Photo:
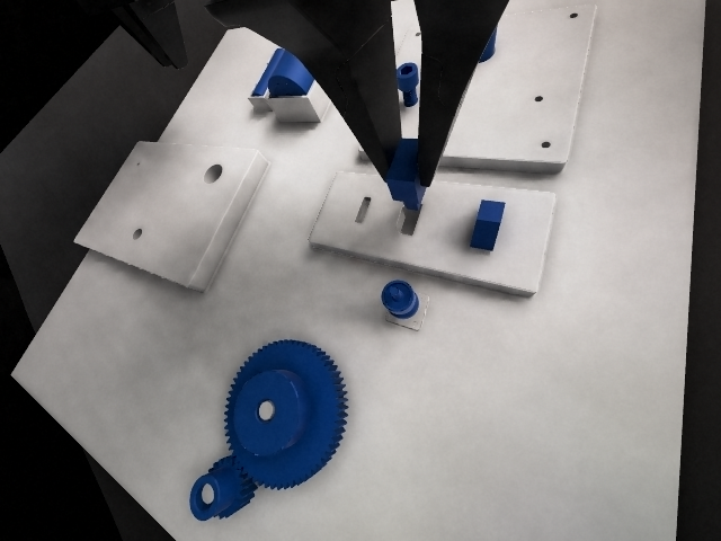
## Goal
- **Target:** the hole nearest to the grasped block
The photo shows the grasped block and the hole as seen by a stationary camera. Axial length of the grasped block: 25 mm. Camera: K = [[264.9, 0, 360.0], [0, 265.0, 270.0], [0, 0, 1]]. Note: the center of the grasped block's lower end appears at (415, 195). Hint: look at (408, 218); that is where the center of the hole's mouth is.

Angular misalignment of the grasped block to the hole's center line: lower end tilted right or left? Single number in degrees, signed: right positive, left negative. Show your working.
Lower end at (415, 195)
20 mm back along its center line: (409, 167)
If it were straight, that would be at (410, 167)
The difference has a component of 0.7 px left
At about 2.42 px/mm, that's 0.7 / 2.42 = 0.3 mm
Its top leans asin(0.3 / 20) = 1° that way, so its lower end points right
=> +1

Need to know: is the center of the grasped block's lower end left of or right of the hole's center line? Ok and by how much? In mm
Right, 6.0 mm

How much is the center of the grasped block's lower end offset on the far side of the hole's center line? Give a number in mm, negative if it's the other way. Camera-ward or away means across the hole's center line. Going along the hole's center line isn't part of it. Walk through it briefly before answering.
Lower end at (415, 195), hole at (408, 218)
Gap along the axis ≈ 9.5 mm
Pushed straight in, it lands at (417, 205)
Its miss has a component of 9.7 px away from the camera
Scale that way ≈ 1.63 px/mm
Offset = 9.7 / 1.63 = 6.0 mm
=> +6.0
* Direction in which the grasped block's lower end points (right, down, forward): [0.32, 0.33, 0.89]
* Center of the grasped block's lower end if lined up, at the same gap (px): (405, 208)
